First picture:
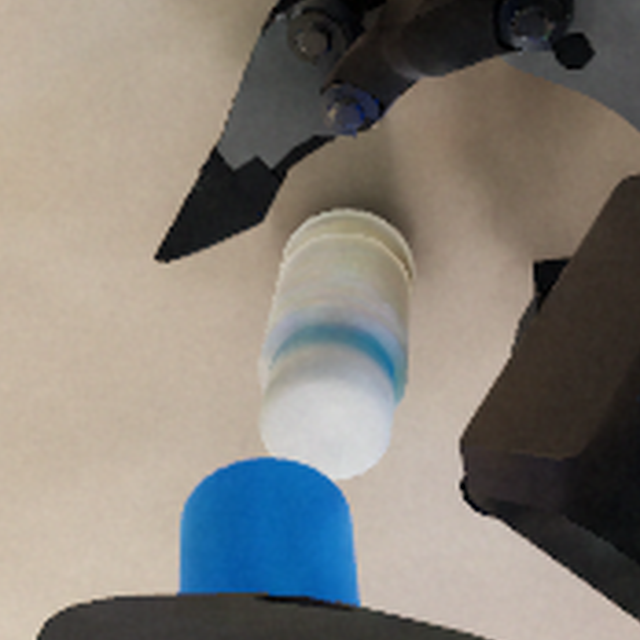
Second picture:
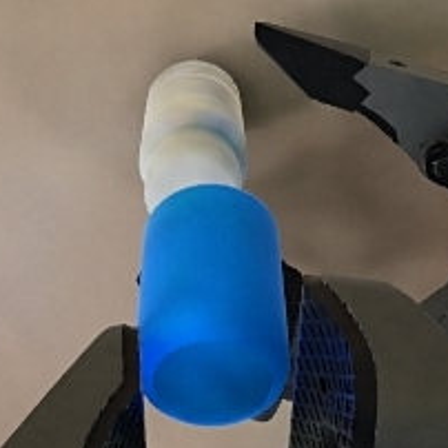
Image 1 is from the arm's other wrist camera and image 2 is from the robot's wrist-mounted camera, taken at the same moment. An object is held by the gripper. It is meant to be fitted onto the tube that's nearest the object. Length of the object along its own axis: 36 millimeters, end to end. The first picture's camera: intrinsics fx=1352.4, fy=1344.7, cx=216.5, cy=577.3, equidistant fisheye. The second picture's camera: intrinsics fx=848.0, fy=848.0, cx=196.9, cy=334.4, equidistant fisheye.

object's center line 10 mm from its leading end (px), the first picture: (267, 570)
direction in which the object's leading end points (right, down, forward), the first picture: [0.00, -0.67, 0.74]
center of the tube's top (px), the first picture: (324, 430)

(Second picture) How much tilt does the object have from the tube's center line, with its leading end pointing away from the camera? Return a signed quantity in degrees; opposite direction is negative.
-8.4

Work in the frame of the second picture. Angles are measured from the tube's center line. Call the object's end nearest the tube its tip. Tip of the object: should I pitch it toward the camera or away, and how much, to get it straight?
Away, 8.4°
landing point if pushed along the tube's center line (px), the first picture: (289, 405)
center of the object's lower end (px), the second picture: (210, 239)
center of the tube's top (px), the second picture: (193, 195)
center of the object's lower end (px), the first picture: (266, 524)
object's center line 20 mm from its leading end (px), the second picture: (211, 312)

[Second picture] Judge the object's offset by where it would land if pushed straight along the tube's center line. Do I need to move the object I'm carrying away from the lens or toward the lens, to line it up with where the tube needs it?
I need to move it away from the lens.

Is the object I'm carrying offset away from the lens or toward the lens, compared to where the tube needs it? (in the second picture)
It's offset toward the lens.
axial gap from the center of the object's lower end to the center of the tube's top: 31.8 mm
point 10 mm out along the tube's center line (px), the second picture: (193, 216)
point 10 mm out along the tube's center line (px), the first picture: (319, 464)
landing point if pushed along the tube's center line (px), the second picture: (208, 168)

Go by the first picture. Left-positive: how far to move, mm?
-6.3 mm

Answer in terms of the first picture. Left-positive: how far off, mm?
6.3 mm
